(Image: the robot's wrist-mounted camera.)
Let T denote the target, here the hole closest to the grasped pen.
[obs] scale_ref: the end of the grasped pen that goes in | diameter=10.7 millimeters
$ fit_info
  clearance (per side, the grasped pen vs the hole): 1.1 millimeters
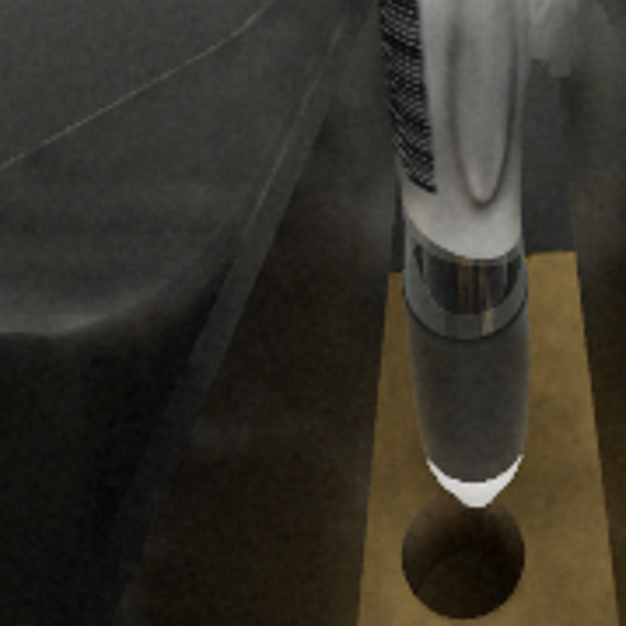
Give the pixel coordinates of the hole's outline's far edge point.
(455, 491)

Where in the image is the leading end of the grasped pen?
(476, 489)

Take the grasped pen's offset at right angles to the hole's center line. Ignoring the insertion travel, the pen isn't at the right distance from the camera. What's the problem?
It's too far from the camera.

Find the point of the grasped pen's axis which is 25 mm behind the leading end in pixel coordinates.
(472, 405)

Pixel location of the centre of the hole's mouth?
(463, 553)

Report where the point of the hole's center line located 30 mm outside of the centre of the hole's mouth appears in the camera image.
(448, 457)

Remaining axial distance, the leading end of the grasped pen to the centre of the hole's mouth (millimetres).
0 mm

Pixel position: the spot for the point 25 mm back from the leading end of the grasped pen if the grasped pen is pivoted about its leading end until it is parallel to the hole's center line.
(466, 404)

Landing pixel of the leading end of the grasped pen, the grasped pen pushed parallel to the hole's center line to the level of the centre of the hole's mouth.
(476, 489)

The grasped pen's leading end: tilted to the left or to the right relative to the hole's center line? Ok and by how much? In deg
1.2 degrees left

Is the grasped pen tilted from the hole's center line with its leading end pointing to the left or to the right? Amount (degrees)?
1.2 degrees left

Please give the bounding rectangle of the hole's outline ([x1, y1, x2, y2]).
[402, 491, 525, 619]

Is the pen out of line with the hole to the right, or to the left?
right

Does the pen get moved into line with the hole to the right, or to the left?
left

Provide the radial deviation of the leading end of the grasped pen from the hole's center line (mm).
7
